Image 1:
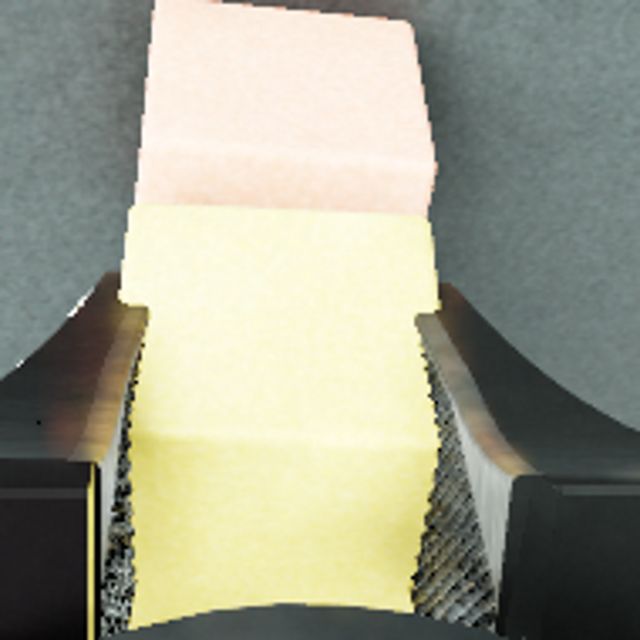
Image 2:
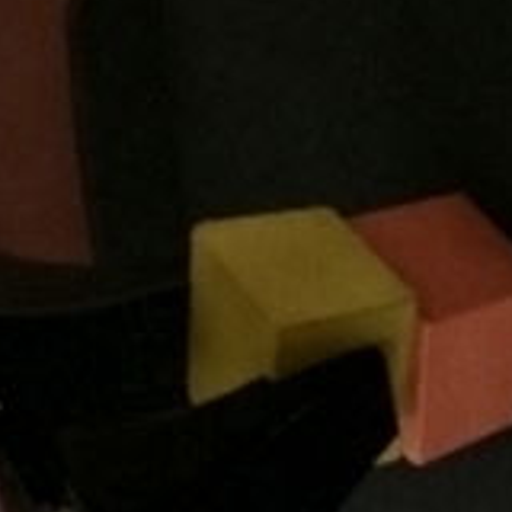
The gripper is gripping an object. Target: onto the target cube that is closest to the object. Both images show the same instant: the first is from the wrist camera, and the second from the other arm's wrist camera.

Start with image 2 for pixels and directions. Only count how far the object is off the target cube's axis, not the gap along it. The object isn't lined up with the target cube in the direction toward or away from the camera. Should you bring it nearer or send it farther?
Farther
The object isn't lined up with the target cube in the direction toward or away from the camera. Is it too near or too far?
Too near
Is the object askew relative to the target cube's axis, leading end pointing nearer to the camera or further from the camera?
Further
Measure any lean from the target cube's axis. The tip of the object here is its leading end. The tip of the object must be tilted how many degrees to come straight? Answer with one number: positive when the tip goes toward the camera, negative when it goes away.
+4°
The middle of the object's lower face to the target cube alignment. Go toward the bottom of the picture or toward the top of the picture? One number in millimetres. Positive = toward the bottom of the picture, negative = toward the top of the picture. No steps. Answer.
+3
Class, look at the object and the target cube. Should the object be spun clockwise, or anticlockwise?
clockwise
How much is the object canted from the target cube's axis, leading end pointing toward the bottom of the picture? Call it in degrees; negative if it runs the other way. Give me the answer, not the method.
+4
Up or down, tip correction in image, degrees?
Up 4°
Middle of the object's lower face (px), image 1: (272, 311)
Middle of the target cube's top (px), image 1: (273, 271)
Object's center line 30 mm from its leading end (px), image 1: (270, 513)
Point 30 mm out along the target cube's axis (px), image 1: (274, 448)
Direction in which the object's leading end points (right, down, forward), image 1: [-0.01, -0.60, 0.80]
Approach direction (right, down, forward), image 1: [-0.02, -0.51, 0.86]
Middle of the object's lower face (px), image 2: (363, 330)
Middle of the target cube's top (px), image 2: (373, 345)
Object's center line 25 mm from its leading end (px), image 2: (265, 353)
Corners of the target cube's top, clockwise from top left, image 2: (336, 219), (426, 323), (417, 468), (327, 364)
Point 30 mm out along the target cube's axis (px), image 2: (257, 387)
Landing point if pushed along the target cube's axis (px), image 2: (373, 327)
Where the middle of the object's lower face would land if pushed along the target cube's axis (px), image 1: (272, 296)
